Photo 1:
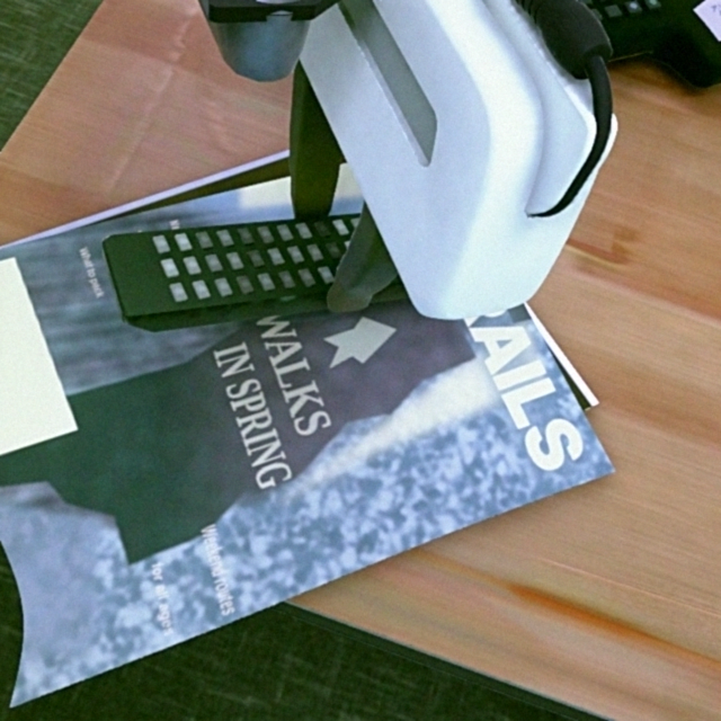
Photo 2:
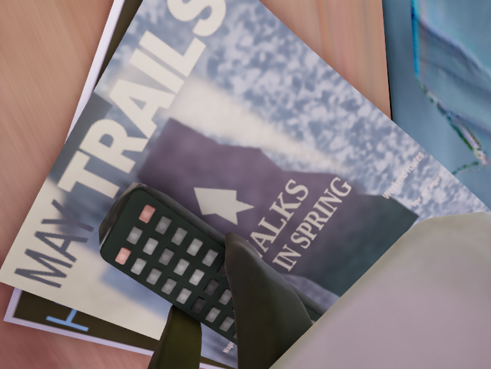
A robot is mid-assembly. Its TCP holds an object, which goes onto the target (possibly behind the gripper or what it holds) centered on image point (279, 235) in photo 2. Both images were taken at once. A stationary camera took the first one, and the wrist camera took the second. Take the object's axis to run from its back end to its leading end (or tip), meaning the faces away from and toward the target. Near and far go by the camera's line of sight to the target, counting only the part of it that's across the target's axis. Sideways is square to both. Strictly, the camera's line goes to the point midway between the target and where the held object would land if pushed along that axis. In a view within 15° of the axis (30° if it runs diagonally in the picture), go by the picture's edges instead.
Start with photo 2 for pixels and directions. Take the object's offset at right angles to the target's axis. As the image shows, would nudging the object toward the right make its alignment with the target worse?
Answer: No

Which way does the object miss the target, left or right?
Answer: left

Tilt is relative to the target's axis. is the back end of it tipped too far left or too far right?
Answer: left

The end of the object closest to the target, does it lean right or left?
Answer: It leans right.

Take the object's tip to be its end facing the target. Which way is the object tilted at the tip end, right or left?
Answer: Right

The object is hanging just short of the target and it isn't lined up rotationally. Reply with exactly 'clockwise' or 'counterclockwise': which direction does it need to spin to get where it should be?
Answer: counterclockwise

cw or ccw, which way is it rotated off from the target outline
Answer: cw

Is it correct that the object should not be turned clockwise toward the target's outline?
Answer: Yes

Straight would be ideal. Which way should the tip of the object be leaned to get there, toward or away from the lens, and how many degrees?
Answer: Toward the lens, 8°

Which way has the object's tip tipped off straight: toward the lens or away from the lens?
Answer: Away from the lens, by 8°.

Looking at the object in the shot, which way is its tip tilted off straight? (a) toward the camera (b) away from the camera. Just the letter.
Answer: b
